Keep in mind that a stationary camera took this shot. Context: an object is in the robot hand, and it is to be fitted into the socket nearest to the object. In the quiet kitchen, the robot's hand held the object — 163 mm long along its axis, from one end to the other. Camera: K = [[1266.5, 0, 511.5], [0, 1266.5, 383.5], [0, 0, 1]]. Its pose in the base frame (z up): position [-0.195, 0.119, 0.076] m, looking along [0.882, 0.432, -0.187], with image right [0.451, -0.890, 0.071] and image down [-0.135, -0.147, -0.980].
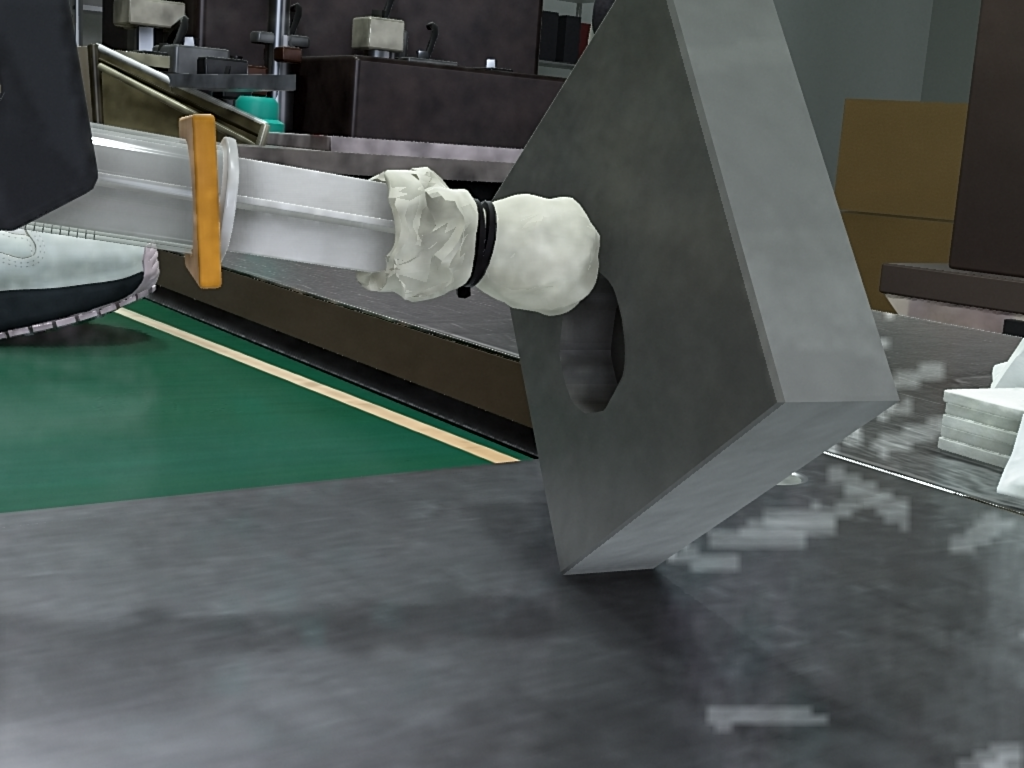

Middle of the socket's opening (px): (590, 344)
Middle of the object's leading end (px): (591, 263)
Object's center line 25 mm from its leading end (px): (444, 240)
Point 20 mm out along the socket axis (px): (482, 343)
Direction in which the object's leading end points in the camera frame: [0.93, 0.11, 0.34]
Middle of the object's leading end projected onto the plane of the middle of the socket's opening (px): (620, 264)
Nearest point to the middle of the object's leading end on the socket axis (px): (562, 343)

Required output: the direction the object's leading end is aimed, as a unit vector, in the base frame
[0.71, -0.70, -0.11]

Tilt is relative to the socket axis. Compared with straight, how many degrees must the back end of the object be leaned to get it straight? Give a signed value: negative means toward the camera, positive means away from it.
-3°

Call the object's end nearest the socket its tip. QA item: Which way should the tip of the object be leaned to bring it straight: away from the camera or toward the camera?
The tip should be leaned 3° away from the camera.

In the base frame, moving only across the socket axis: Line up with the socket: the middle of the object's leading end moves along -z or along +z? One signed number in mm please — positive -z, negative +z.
14.6

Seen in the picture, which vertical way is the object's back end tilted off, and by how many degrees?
Up, 7°

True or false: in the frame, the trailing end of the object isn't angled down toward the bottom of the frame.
True

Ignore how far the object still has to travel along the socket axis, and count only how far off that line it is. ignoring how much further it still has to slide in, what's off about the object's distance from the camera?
it's too close

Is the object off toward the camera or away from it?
toward

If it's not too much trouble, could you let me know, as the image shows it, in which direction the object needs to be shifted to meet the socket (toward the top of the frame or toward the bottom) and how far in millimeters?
Toward the bottom of the frame, 13.4 mm

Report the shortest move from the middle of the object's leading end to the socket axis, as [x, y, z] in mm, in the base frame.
[5.5, 6.4, -14.6]

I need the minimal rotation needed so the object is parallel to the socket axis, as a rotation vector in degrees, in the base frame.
[-4, -5, 4]
